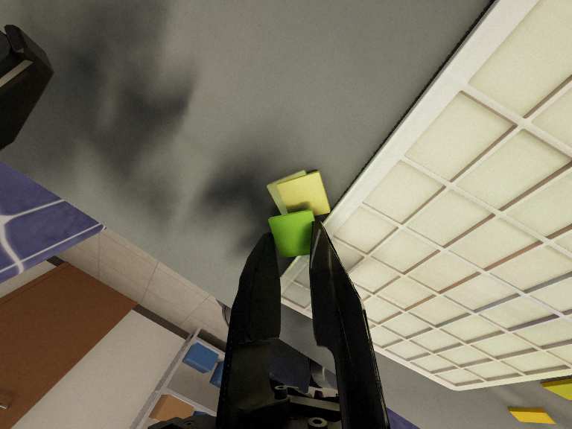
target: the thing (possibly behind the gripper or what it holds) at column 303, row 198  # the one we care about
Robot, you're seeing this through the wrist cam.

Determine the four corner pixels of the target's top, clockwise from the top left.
(275, 184), (318, 171), (330, 212), (290, 221)
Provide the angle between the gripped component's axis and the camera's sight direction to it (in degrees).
28°
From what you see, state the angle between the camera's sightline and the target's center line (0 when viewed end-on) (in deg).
26°
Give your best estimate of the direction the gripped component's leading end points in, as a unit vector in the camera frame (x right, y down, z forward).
[0.27, -0.31, 0.91]
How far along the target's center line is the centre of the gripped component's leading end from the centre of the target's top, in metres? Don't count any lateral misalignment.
0.013 m
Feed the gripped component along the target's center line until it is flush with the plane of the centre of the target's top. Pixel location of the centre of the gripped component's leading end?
(299, 222)
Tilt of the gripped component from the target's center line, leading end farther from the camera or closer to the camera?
farther
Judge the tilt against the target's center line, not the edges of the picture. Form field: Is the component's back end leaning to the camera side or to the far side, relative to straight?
The back end leans 11° to the camera side.
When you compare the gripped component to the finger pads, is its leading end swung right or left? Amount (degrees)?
Unclear from this view: somewhere between 23° left and 23° right. I'd look again from closer, or from another side.
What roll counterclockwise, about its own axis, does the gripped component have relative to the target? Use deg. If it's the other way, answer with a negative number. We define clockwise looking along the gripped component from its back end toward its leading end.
-1
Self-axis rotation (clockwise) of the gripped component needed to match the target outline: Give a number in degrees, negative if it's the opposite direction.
-1
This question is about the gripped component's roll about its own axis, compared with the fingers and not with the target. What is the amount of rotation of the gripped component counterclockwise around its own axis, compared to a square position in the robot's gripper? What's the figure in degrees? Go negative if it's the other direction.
-2
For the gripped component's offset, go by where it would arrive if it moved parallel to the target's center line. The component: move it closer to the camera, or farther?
Closer
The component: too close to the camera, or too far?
Too far
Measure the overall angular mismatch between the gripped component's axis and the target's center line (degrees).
12°
